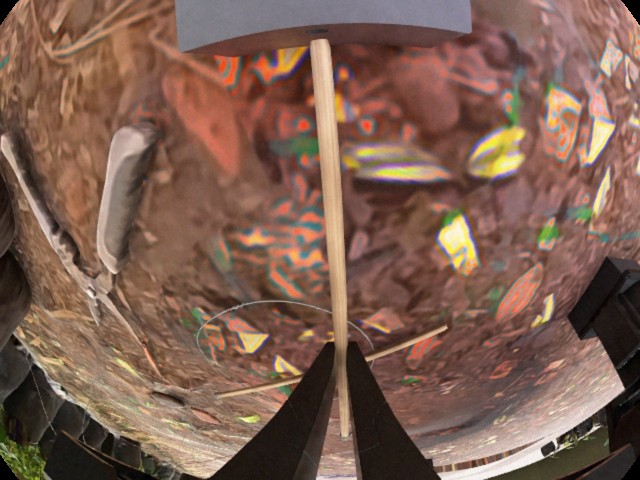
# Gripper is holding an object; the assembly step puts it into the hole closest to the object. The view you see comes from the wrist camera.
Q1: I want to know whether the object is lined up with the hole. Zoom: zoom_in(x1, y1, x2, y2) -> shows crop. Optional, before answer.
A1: zoom_in(250, 0, 380, 130)
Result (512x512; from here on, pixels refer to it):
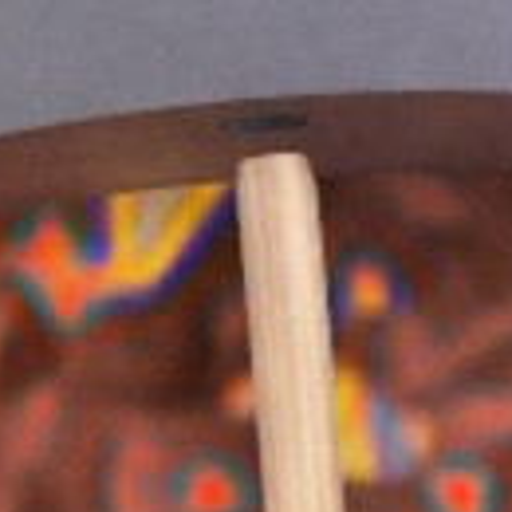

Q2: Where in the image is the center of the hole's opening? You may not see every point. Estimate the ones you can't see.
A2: (262, 124)

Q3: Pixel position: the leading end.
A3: (274, 162)

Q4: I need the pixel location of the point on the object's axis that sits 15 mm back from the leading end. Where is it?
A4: (293, 371)

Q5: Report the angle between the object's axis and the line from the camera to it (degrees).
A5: 73°

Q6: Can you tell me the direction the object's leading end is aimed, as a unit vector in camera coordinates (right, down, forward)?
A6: [-0.08, -0.89, -0.44]

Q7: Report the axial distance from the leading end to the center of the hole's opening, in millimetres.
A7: 3 mm

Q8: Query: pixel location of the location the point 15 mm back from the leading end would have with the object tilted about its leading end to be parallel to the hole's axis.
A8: (287, 372)

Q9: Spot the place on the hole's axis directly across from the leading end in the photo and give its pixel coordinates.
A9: (265, 166)

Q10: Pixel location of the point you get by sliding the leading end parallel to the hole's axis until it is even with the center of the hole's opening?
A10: (271, 119)

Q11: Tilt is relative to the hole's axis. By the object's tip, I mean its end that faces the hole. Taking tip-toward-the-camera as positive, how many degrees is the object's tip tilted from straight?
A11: -7 degrees

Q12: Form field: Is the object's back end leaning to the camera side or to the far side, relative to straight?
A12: The back end leans 7° to the camera side.

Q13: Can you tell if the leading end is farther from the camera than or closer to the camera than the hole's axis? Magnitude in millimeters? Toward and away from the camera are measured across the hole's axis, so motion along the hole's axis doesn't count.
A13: closer, 2 mm

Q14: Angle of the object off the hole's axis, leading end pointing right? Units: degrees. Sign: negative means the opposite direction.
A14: -2
